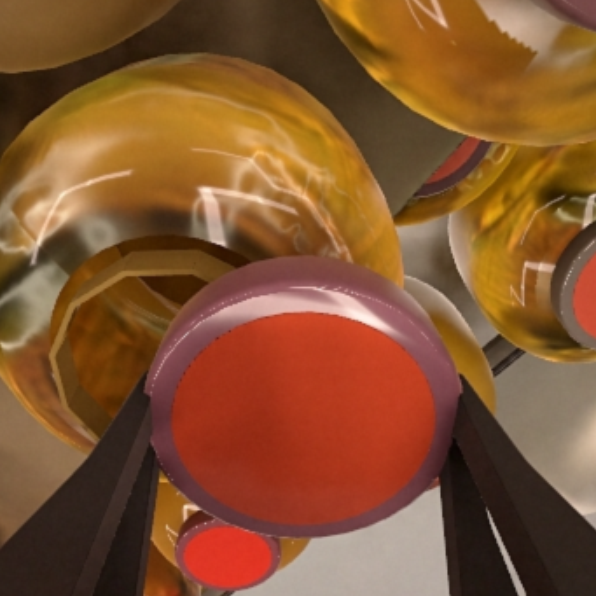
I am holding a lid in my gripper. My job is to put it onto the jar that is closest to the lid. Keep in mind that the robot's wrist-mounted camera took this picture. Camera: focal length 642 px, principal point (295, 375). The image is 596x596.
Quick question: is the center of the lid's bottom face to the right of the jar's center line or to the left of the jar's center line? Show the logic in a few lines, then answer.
Leading end at (302, 393), jar at (174, 379)
Gap along the axis ≈ 7.7 mm
Pushed straight on, it lands at (301, 376)
Its miss has a component of 126.0 px to the right
Scale that way ≈ 3.91 px/mm
Offset = 126.0 / 3.91 = 32.2 mm
Final answer: right
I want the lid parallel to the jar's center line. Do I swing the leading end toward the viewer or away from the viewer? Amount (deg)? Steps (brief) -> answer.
If it were straight, the lid would be seen about 35° from end-on
It's seen about 34° from end-on
Its back end leans 35 - 34 = 1° toward the viewer, so its leading end points away from the viewer
Final answer: 1° toward
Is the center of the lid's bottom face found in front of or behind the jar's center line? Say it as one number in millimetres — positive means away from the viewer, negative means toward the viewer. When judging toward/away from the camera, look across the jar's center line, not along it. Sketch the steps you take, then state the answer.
Leading end at (302, 393), jar at (174, 379)
Gap along the axis ≈ 7.7 mm
Pushed straight on, it lands at (301, 376)
Its miss has a component of 16.0 px toward the viewer
Scale that way ≈ 3.26 px/mm
Offset = 16.0 / 3.26 = 4.9 mm
Final answer: -4.9
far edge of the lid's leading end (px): (283, 502)
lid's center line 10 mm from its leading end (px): (303, 417)
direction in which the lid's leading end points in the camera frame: [-0.02, -0.53, 0.85]
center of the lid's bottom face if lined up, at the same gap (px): (169, 397)
